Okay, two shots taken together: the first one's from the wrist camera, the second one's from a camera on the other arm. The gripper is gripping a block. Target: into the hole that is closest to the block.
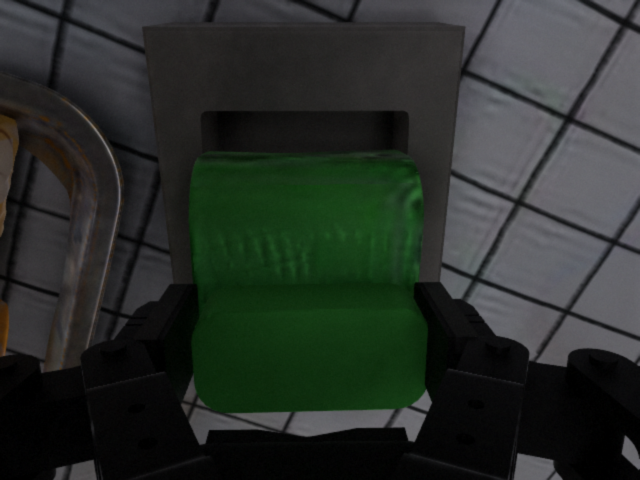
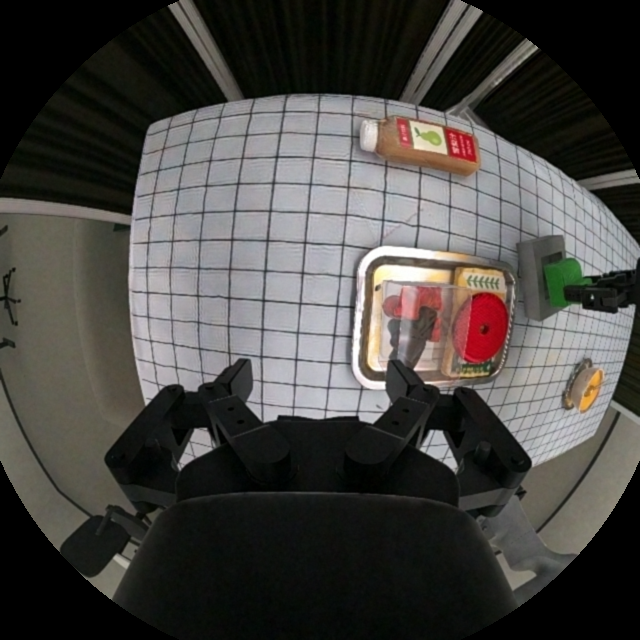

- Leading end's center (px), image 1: (303, 244)
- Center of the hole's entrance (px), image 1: (305, 208)
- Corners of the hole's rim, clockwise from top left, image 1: (198, 111), (410, 110), (398, 292), (214, 294)
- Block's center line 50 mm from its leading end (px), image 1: (304, 298)
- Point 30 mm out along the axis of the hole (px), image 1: (305, 244)
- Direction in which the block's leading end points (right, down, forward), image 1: [-0.03, -0.27, 0.96]
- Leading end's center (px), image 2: (557, 281)
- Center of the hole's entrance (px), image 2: (554, 274)
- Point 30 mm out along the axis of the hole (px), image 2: (568, 276)
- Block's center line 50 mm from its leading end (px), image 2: (580, 280)
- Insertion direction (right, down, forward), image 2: [0.01, -0.22, 0.98]
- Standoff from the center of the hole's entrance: 6 mm
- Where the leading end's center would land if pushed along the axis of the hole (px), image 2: (554, 281)
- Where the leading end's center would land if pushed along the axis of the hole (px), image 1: (303, 236)
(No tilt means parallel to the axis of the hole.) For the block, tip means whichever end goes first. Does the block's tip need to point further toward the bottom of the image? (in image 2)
No
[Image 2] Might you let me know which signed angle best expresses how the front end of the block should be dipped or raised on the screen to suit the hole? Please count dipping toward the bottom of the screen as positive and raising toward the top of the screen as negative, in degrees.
-8°
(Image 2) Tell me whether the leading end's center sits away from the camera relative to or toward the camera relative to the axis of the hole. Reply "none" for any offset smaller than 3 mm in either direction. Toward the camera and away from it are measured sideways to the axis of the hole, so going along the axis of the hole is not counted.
none
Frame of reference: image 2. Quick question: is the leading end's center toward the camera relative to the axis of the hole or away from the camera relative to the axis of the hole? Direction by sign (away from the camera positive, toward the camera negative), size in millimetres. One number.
+2
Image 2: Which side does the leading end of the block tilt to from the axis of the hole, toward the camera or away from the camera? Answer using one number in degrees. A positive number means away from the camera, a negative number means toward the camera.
+1
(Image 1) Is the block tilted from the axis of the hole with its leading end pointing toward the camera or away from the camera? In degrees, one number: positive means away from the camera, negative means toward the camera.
+8
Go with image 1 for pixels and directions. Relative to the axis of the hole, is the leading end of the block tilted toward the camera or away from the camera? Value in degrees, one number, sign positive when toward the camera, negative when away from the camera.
-8
